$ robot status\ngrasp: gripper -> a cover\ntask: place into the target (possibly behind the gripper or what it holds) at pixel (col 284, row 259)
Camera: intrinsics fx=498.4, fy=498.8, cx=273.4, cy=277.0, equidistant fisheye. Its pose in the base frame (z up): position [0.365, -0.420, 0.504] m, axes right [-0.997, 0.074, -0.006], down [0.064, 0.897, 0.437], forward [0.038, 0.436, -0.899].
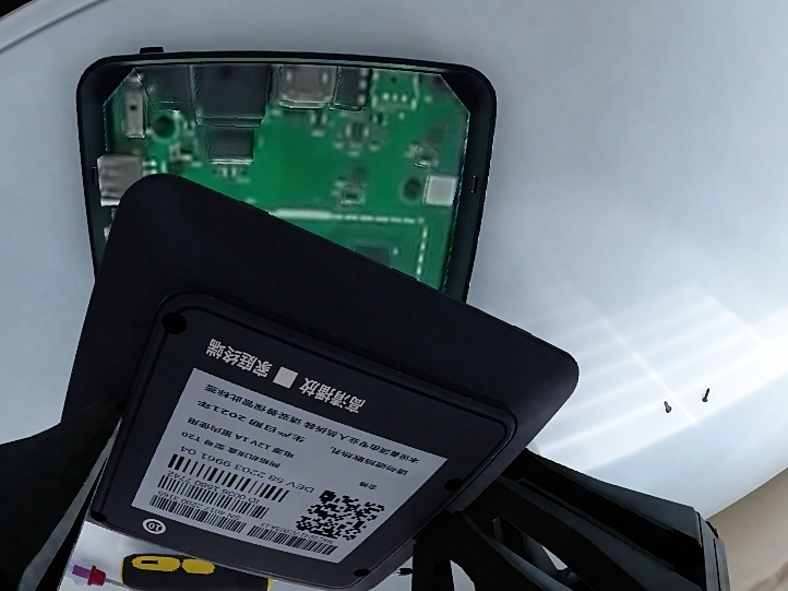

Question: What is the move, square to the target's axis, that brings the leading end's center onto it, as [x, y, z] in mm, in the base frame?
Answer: [-2.0, -33.1, 0.0]
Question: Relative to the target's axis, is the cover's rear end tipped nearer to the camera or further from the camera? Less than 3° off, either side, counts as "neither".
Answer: neither
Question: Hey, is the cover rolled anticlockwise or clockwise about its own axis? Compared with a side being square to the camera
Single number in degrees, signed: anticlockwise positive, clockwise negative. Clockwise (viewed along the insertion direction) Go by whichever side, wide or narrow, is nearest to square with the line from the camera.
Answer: -24
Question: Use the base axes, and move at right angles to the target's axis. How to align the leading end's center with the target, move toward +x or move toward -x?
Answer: -x
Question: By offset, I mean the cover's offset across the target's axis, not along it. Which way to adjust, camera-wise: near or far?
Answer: Near.
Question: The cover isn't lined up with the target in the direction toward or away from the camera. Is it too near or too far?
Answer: Too far
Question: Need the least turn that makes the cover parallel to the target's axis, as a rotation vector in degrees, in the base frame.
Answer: [0, -2, 0]
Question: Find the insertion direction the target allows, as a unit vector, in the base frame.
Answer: [0.00, 0.00, -1.00]
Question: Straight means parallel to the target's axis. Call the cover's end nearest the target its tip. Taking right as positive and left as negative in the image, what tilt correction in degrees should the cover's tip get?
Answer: -2°
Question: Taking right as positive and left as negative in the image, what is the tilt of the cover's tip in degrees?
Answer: 2°
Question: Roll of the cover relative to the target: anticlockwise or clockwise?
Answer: Clockwise
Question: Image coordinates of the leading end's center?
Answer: (286, 451)
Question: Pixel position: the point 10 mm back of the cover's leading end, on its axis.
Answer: (285, 482)
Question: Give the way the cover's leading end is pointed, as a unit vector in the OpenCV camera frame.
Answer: [0.04, -0.45, 0.89]
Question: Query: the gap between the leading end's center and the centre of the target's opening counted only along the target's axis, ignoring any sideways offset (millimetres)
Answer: 39.2 mm
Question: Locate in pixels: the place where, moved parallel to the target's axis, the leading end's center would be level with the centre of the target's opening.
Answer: (284, 358)
